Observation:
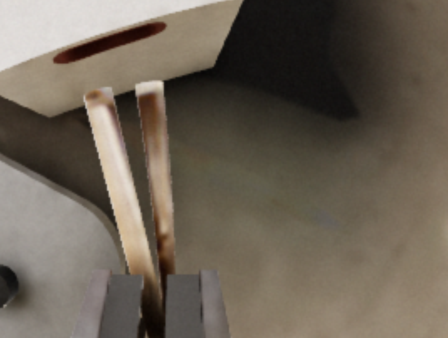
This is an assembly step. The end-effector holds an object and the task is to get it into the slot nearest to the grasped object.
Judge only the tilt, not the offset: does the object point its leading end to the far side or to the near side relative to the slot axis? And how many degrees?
far side, 7°

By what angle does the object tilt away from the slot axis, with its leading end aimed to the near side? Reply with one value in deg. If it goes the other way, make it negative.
-7

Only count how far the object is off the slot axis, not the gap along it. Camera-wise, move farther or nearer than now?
Nearer

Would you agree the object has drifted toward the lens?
No
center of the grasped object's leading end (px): (122, 85)
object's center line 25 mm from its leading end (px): (138, 173)
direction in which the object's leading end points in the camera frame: [-0.18, -0.98, 0.03]
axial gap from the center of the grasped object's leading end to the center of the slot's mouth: 12.3 mm
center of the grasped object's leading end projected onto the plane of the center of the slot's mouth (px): (109, 45)
